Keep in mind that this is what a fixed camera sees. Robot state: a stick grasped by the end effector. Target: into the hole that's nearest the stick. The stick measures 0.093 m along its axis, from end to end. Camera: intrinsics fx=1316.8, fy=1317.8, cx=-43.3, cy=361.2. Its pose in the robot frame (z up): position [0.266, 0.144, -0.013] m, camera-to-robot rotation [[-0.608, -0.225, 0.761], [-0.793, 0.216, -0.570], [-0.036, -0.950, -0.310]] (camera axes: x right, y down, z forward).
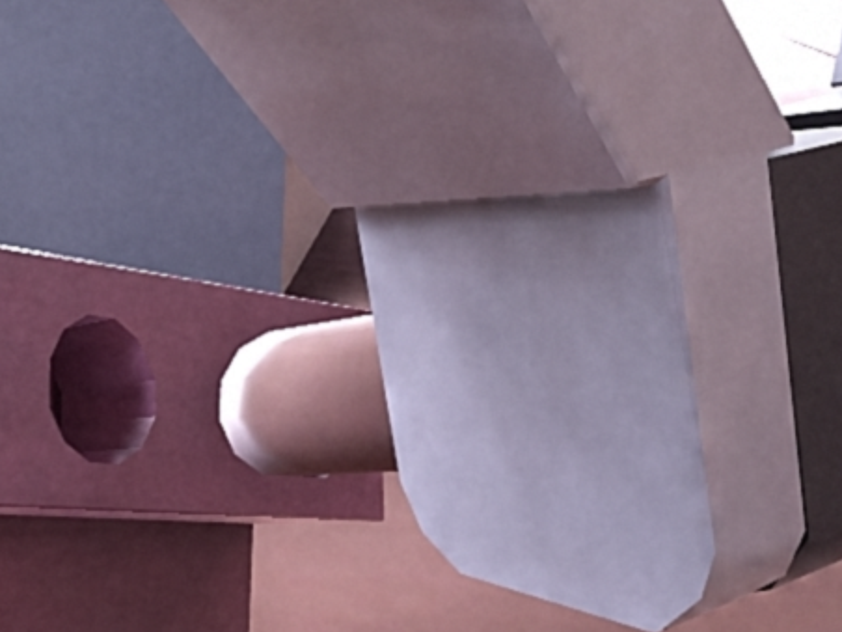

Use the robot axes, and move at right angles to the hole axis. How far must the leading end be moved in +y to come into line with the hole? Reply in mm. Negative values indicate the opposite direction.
0
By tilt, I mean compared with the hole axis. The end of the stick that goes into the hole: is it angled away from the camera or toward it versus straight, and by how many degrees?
Away from the camera, 17.1°
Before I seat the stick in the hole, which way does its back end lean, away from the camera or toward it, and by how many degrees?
Toward the camera, by 17.1 degrees.
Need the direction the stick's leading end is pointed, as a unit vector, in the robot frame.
[0.90, -0.30, -0.31]
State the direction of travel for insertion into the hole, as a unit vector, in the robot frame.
[0.94, 0.00, -0.34]
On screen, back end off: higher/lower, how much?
Lower, 3.1°
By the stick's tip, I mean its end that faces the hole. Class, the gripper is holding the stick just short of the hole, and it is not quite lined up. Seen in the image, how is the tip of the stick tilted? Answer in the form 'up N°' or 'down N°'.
up 3.1°
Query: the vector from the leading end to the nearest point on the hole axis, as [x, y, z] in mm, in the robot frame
[1.1, -0.1, 3.1]
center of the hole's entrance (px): (103,389)
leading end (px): (281,404)
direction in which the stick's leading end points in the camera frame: [-0.30, 0.03, 0.95]
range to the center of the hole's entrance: 12.8 cm
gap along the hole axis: 22 mm
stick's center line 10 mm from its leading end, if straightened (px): (381,393)
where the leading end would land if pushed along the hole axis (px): (110,422)
